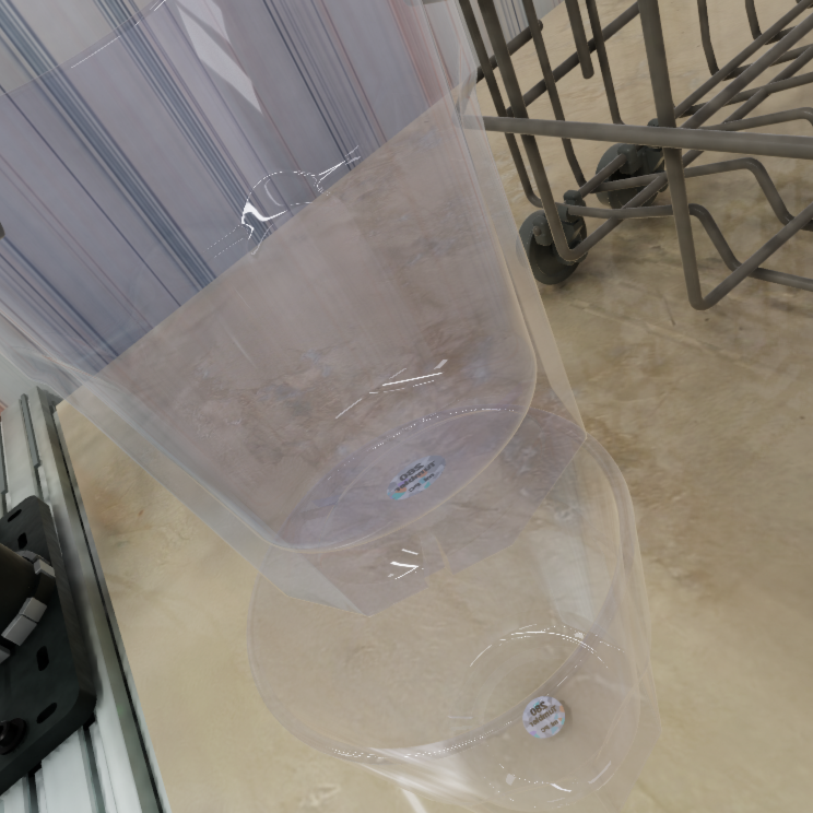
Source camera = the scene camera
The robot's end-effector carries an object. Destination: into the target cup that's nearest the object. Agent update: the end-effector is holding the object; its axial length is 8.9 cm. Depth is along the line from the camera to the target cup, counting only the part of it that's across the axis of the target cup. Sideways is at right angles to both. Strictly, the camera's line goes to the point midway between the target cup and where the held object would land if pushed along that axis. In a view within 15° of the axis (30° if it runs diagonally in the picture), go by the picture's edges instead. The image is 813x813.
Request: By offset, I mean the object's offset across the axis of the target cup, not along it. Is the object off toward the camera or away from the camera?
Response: away from the camera

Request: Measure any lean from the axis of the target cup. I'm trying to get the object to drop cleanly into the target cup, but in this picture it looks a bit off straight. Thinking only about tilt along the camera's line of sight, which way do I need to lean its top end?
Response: Toward the camera

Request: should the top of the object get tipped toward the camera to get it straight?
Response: yes

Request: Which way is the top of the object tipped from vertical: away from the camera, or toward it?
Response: away

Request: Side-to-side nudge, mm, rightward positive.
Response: -7.9 mm

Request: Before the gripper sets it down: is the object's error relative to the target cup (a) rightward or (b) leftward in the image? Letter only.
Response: a

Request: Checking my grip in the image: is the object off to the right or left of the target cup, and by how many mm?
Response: Right, 7.9 mm
